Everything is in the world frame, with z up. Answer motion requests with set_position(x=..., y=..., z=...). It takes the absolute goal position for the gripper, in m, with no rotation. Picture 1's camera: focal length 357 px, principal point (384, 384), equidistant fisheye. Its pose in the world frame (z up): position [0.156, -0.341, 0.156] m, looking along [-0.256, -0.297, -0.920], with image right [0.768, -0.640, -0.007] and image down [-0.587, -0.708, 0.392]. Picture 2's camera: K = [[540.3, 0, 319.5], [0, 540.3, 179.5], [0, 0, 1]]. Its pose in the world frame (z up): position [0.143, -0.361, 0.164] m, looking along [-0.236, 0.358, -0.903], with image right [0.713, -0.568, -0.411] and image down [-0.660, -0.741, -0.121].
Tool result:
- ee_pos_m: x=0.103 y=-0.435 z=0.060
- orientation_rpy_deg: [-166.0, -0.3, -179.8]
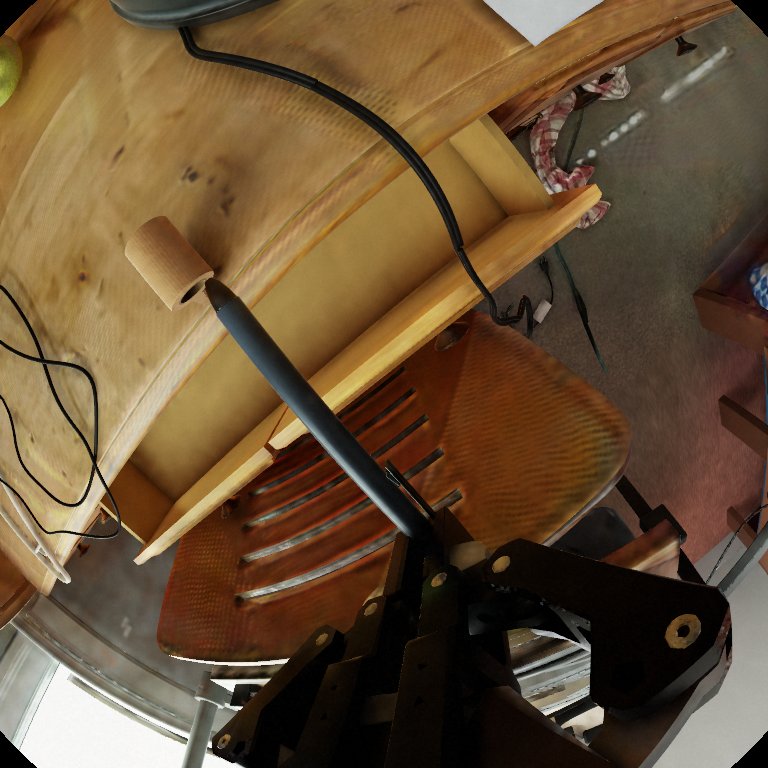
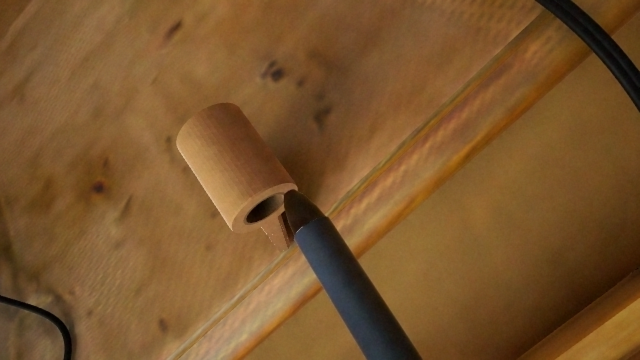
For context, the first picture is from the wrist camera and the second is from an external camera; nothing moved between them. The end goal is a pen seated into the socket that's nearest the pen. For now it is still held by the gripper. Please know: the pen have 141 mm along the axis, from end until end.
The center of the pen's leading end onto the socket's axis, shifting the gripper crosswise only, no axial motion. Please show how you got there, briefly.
Now at x=0.103 y=-0.435 z=0.060
Move by x=-0.009 y=0.000 z=-0.003
x: 0.103 - 0.009 = 0.094
y: -0.435 + 0.000 = -0.435
z: 0.060 - 0.003 = 0.057
Answer: set_position(x=0.094, y=-0.435, z=0.057)
